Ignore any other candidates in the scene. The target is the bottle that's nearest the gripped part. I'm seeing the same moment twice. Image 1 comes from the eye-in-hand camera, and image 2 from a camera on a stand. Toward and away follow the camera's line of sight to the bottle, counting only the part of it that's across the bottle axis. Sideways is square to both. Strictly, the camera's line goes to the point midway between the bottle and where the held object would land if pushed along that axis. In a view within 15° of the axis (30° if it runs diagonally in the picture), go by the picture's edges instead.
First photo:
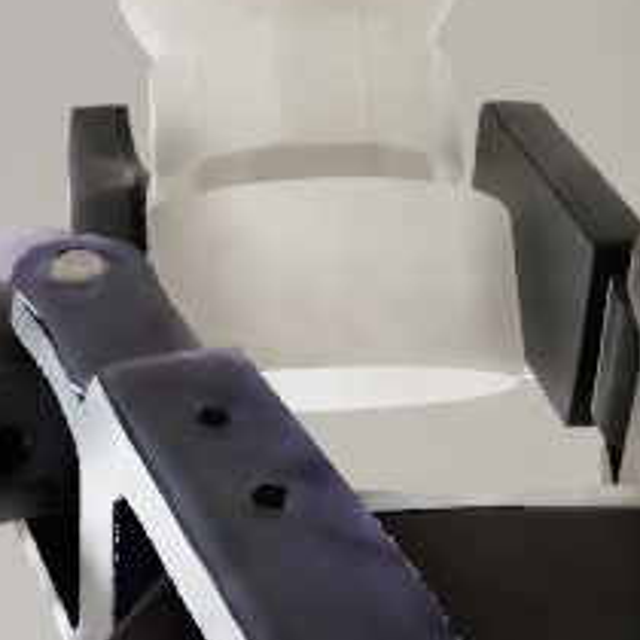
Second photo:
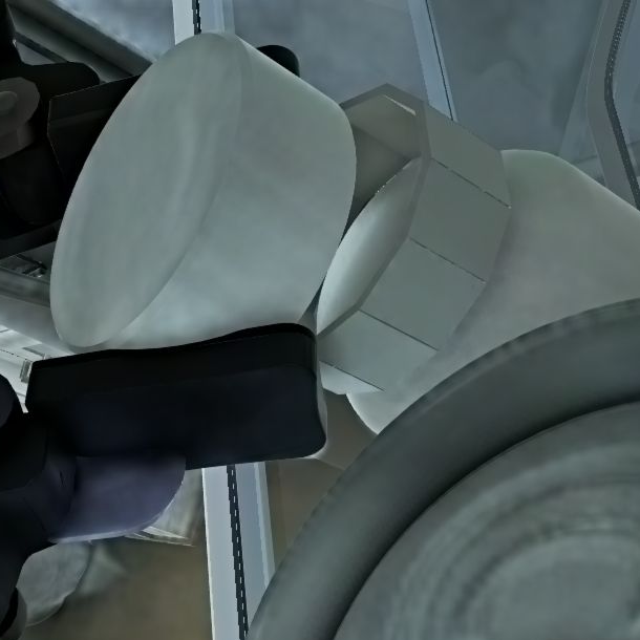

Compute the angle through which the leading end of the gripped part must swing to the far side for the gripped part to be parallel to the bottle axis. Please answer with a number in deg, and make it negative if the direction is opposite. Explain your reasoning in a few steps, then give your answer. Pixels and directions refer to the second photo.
Leading end at (238, 253)
10 mm back along its center line: (183, 223)
If it were straight, that would be at (182, 224)
The difference has a component of 0.8 px to the near side
At about 3.19 px/mm, that's 0.8 / 3.19 = 0.3 mm
Its back end leans asin(0.3 / 10) = 2° that way, so its leading end points to the far side
Final answer: -2
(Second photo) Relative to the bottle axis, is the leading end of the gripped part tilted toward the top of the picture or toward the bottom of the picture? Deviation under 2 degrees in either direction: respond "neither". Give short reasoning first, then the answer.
Leading end at (238, 253)
10 mm back along its center line: (183, 223)
If it were straight, that would be at (182, 224)
The difference has a component of 1.9 px toward the top of the picture
At about 7.89 px/mm, that's 1.9 / 7.89 = 0.2 mm
Its back end leans asin(0.2 / 10) = 1° that way, so its leading end points toward the bottom of the picture
Final answer: neither
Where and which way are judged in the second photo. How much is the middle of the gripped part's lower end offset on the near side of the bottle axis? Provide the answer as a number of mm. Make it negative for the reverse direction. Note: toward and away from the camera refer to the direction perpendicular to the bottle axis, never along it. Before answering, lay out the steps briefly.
The second photo: leading end at (238, 253), bottle at (320, 226)
The first photo: leading end at (311, 226), bottle at (305, 189)
Let g be the gap along the axis, d the offset away from the second photo's camera, and s the offset downward in the second photo
s ≈ 8.1 mm
In the second photo it looks 8.1 mm out along the axis: 0.85 g + 0.53 d - 0.02 s = 8.1
In the first photo it looks 0.4 mm across the axis (right is positive): 0.9 d - 0.44 s = 0.4
Solving: g = 7.0 mm, d = 4.4 mm
Final answer: -4.4
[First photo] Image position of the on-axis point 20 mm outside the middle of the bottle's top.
(318, 354)
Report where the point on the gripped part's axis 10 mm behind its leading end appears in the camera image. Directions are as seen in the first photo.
(317, 313)
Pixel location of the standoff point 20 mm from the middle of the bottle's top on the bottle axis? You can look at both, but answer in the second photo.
(207, 162)
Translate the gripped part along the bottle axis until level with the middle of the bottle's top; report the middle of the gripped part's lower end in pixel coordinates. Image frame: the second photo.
(275, 273)
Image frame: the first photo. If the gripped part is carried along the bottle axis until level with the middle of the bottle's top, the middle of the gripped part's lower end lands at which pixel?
(306, 167)
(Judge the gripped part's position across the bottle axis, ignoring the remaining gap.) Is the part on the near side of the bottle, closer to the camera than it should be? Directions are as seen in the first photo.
Yes
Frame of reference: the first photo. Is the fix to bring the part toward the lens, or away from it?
Away from the lens, 9.3 mm.
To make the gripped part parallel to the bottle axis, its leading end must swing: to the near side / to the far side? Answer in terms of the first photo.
Far side
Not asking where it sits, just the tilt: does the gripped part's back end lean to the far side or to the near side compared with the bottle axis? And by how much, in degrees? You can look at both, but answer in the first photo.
2 degrees to the far side
